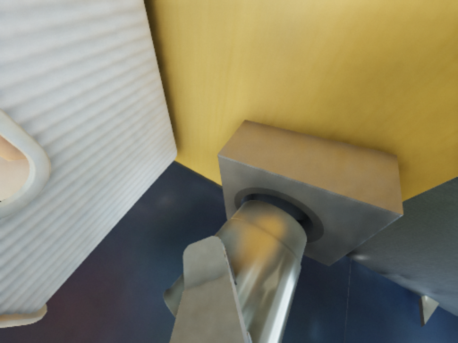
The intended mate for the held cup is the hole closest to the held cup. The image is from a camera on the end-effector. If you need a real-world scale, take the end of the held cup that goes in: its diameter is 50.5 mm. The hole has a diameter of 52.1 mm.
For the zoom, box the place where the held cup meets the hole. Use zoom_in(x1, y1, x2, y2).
zoom_in(180, 153, 370, 343)
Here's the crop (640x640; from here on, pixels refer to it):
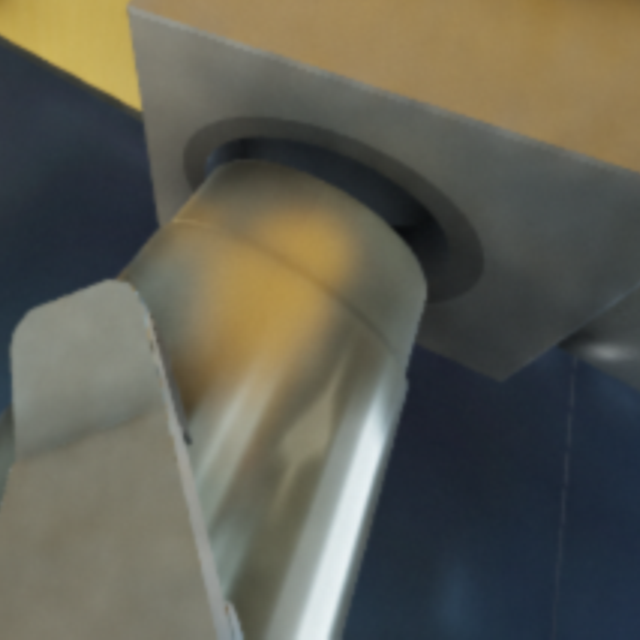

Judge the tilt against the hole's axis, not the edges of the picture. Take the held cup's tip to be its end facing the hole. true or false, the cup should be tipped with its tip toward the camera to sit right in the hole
false

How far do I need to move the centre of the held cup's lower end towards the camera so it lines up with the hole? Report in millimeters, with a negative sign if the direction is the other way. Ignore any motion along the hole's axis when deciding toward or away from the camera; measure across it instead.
-0.1

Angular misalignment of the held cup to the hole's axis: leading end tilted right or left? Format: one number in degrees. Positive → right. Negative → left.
6

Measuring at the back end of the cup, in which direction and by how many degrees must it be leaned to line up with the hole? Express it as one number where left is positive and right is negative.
-6°

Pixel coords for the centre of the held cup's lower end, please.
[311, 232]

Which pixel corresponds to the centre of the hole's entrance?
[316, 218]

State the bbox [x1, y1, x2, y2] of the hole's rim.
[205, 136, 450, 288]

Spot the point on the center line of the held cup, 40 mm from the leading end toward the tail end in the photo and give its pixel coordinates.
[212, 416]

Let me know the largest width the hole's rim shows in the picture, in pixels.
262 px

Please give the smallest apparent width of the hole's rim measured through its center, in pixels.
119 px

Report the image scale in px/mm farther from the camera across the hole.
2.2

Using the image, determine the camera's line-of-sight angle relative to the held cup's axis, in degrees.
66 deg

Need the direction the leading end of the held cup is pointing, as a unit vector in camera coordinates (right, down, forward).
[0.56, -0.67, 0.49]

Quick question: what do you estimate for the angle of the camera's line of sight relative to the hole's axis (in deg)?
62 deg

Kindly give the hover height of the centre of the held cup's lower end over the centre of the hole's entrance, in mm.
3.5 mm

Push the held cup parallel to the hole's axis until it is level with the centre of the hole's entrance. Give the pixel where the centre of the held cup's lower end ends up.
[317, 218]

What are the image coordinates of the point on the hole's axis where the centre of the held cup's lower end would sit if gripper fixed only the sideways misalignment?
[311, 232]
